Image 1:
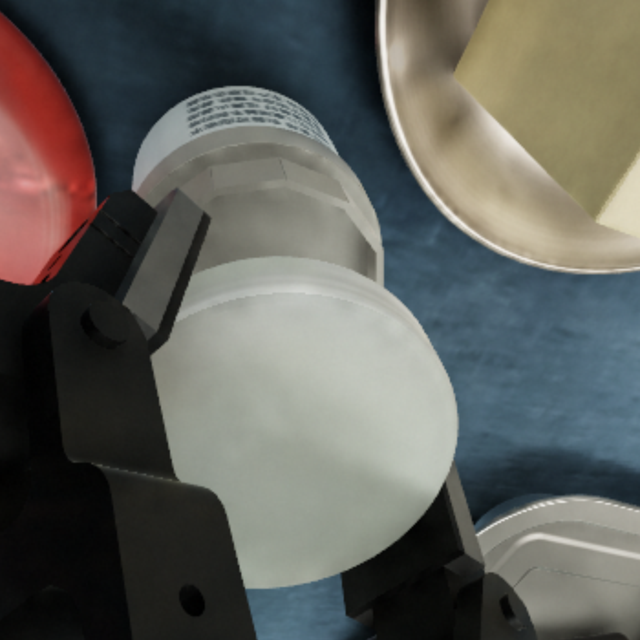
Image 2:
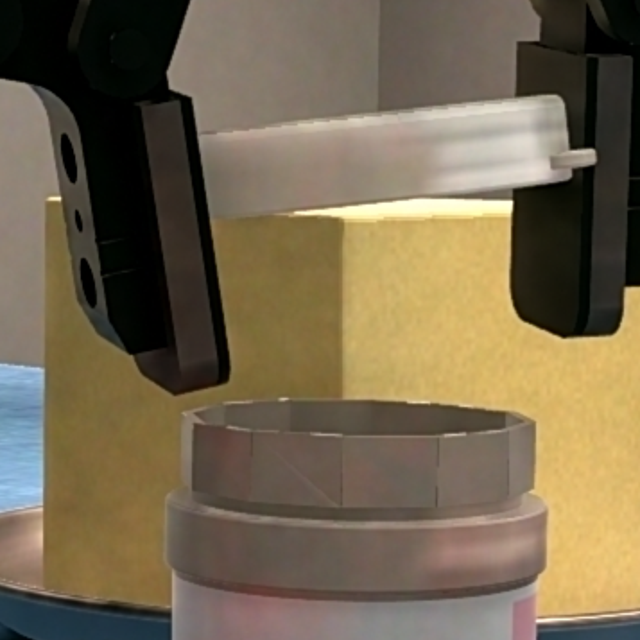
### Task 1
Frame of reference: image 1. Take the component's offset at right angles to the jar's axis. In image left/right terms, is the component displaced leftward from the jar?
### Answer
Yes
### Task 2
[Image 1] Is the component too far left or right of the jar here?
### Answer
left
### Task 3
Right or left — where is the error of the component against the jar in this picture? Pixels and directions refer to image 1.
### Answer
Left
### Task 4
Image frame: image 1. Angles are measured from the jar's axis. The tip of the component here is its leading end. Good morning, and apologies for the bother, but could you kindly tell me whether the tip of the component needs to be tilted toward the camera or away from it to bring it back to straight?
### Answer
Toward
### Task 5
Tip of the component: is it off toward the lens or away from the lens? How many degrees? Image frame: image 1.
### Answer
Away from the lens, 7°
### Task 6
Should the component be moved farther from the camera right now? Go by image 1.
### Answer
No
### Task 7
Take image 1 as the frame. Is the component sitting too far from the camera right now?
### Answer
Yes
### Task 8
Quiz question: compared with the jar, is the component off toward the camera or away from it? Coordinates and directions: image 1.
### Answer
Away from it
